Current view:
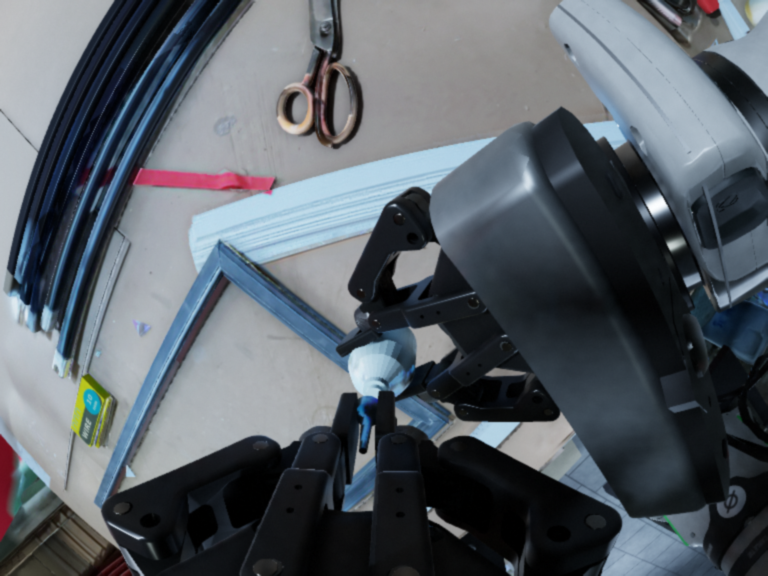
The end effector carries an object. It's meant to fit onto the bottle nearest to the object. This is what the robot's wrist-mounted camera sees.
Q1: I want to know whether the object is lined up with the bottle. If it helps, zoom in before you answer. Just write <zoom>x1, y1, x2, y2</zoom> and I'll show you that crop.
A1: <zoom>300, 330, 430, 460</zoom>
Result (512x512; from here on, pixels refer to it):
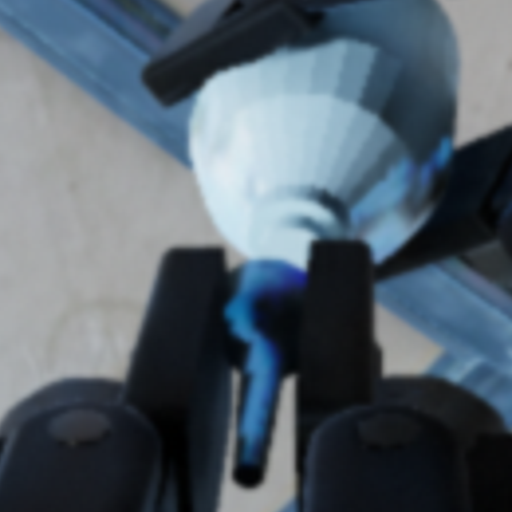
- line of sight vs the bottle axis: 29°
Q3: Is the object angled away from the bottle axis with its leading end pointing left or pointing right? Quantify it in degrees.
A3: left, 1°
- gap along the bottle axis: 27.8 mm
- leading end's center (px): (269, 310)
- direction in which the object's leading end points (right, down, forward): [0.04, -0.19, 0.98]
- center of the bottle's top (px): (293, 258)
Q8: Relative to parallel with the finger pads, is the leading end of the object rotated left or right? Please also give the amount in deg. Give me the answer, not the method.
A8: right, 1°
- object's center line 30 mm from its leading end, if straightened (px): (235, 473)
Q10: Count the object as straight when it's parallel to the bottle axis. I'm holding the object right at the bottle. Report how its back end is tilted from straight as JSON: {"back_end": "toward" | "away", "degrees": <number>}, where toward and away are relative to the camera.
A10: {"back_end": "toward", "degrees": 3}
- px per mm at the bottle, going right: 7.8
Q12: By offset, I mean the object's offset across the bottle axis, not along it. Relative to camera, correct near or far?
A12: Far
